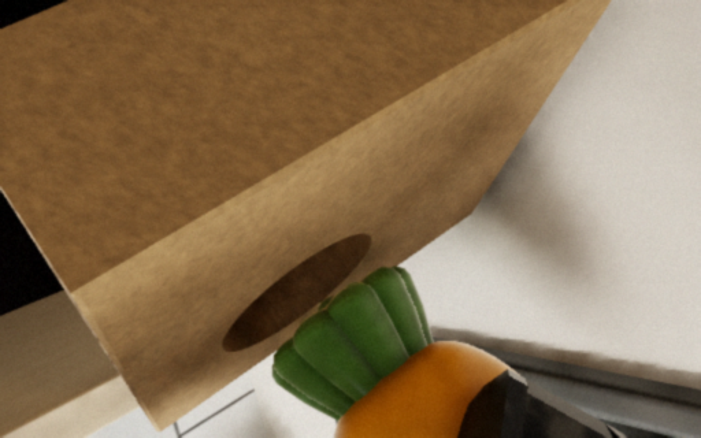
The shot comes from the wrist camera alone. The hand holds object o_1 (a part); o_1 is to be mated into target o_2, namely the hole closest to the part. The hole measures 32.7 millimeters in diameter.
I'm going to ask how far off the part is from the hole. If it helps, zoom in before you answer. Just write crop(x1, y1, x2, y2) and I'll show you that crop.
crop(180, 138, 480, 438)
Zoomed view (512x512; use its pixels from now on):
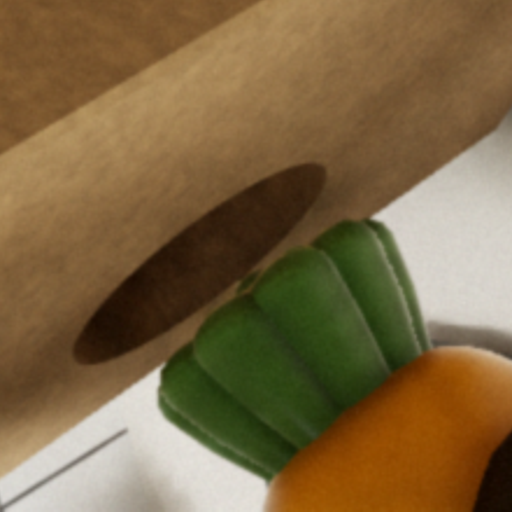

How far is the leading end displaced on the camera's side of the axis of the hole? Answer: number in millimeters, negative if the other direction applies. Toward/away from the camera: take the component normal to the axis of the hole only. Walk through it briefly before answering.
Leading end at (244, 281), hole at (204, 266)
Gap along the axis ≈ 2.7 mm
Pushed straight in, it lands at (230, 262)
Its miss has a component of 12.9 px farther from the camera
Scale that way ≈ 2.12 px/mm
Offset = 12.9 / 2.12 = 6.1 mm
Final answer: -6.1

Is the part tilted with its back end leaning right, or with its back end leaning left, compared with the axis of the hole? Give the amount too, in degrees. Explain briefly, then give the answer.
Leading end at (244, 281)
20 mm back along its center line: (360, 428)
If it were straight, that would be at (359, 429)
The difference has a component of 2.5 px right
At about 9.58 px/mm, that's 2.5 / 9.58 = 0.3 mm
Its back end leans asin(0.3 / 20) = 1° that way, so its leading end points left
Final answer: Right, 1°

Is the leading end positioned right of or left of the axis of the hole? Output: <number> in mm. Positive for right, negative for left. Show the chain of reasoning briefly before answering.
Leading end at (244, 281), hole at (204, 266)
Gap along the axis ≈ 2.7 mm
Pushed straight in, it lands at (230, 262)
Its miss has a component of 22.7 px right
Scale that way ≈ 9.37 px/mm
Offset = 22.7 / 9.37 = 2.4 mm
Final answer: 2.4

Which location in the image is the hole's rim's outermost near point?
(177, 234)

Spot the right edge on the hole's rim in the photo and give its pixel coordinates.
(326, 170)

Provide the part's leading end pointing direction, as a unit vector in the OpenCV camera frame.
[-0.62, -0.74, 0.26]

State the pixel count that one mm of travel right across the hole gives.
9.6

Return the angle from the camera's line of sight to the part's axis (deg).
79°

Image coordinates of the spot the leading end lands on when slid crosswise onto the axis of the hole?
(219, 285)
